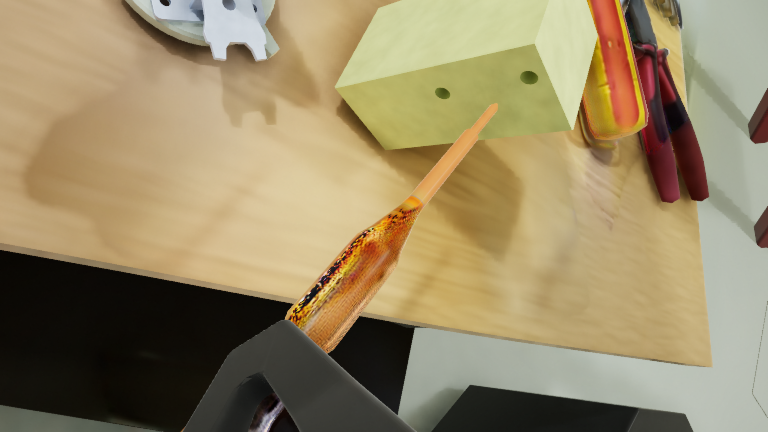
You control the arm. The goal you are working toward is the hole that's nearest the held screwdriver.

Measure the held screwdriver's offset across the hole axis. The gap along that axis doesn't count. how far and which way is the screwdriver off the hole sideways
6.4 mm left
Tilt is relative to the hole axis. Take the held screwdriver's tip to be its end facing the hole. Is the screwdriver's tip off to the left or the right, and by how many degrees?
The right, 15°
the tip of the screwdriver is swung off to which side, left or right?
right
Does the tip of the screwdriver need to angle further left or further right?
Further left
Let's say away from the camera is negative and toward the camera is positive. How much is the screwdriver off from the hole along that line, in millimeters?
-2.0 mm
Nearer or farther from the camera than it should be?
farther
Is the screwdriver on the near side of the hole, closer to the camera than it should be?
No
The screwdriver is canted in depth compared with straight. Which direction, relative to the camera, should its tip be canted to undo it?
Toward the camera
